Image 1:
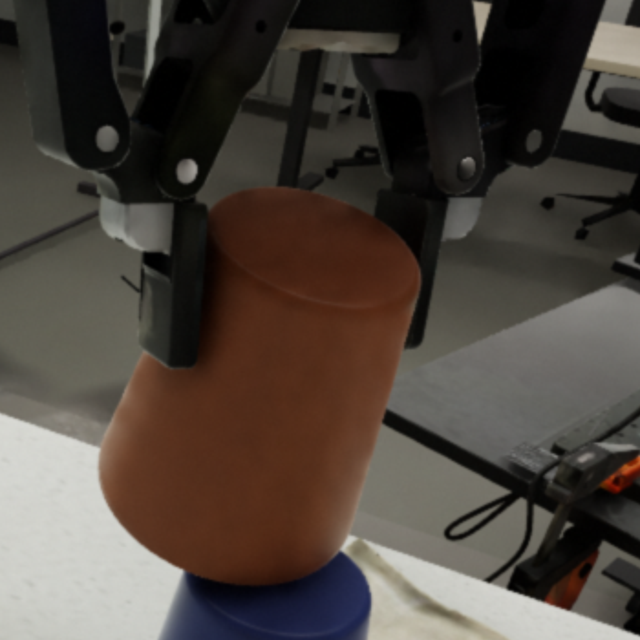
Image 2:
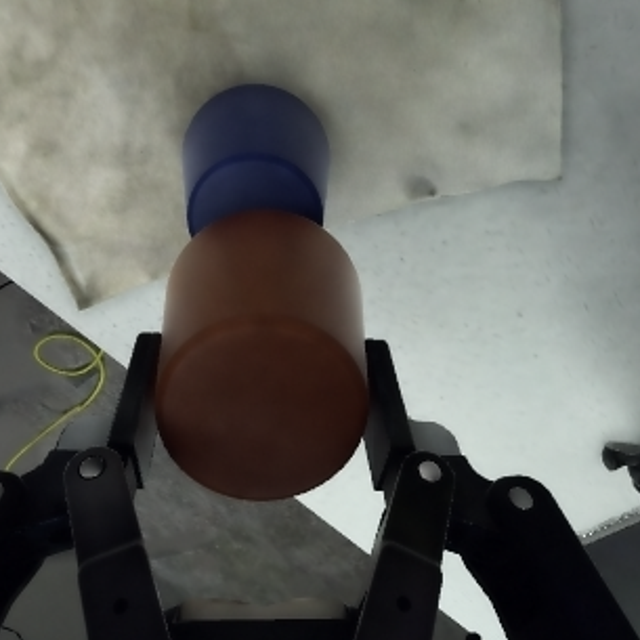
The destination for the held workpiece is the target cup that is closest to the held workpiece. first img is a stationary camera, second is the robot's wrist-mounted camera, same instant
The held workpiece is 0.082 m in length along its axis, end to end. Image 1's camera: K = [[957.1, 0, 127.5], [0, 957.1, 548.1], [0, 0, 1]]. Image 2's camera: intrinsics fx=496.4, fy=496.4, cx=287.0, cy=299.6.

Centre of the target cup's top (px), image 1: (279, 575)
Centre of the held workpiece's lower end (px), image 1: (225, 484)
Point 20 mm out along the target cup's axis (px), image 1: (293, 518)
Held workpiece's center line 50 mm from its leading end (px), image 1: (275, 350)
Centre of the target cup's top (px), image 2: (255, 222)
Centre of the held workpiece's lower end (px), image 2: (264, 305)
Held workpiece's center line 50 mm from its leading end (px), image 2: (263, 360)
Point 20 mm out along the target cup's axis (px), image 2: (255, 244)
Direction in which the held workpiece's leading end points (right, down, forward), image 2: [-0.04, -0.33, 0.94]
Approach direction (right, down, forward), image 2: [-0.05, -0.52, 0.85]
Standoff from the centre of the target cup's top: 11.7 mm
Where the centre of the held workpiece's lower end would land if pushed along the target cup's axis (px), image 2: (264, 291)
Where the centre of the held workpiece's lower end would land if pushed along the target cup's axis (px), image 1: (219, 516)

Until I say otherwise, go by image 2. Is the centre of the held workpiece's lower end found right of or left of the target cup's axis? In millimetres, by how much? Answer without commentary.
Right, 3.5 mm

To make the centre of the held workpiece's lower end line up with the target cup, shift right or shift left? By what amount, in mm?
Left, 3.5 mm

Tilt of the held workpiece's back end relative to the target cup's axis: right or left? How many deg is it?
Left, 1°

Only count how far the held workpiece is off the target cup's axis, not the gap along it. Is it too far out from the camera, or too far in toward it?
Too far out from the camera, 30.9 mm.

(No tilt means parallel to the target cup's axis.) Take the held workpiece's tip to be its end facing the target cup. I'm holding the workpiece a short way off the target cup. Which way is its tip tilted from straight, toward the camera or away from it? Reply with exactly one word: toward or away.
away

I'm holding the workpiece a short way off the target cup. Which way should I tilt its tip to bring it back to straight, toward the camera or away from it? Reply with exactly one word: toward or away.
toward
